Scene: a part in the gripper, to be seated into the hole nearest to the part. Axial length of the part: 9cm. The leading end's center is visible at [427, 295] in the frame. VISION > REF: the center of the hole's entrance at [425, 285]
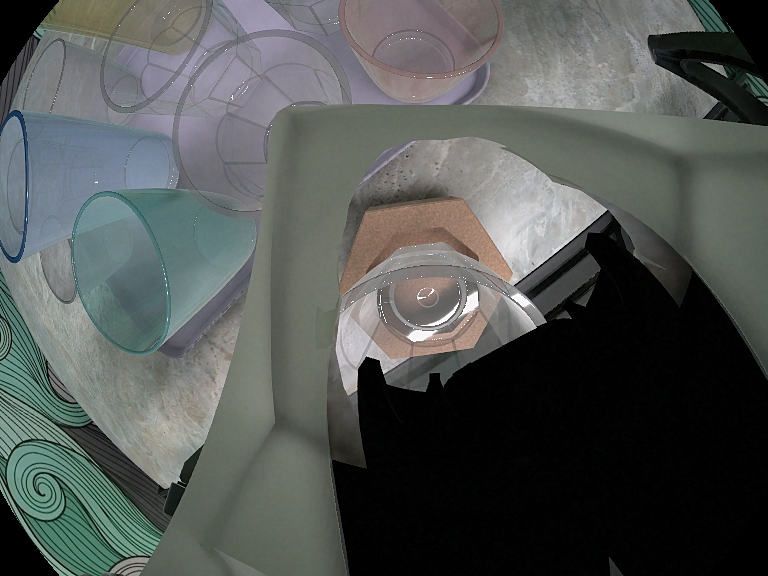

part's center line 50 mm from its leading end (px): [430, 335]
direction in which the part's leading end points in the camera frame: [0.11, -0.32, 0.94]
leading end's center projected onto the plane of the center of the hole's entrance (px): [426, 291]
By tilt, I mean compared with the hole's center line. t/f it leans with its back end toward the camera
true
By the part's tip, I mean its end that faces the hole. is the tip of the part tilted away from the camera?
yes
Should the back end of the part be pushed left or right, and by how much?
Right, 4°
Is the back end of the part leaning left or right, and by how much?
Left, 4°
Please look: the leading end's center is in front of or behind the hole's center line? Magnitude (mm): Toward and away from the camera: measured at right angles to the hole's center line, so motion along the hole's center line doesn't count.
behind, 3.7 mm
